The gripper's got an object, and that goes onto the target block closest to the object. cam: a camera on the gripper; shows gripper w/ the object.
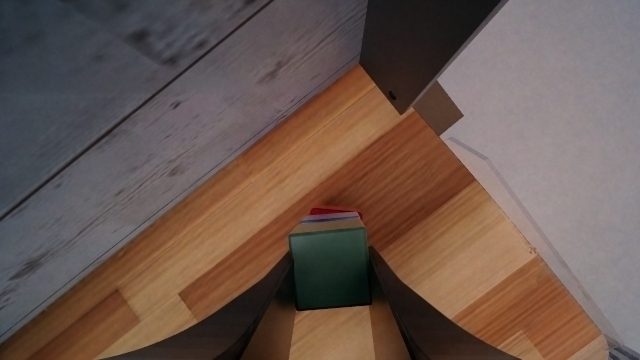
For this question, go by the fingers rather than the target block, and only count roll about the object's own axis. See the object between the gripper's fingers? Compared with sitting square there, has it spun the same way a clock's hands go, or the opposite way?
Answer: It has spun the opposite way to a clock's hands, by 6°.
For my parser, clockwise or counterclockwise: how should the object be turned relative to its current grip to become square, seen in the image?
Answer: clockwise
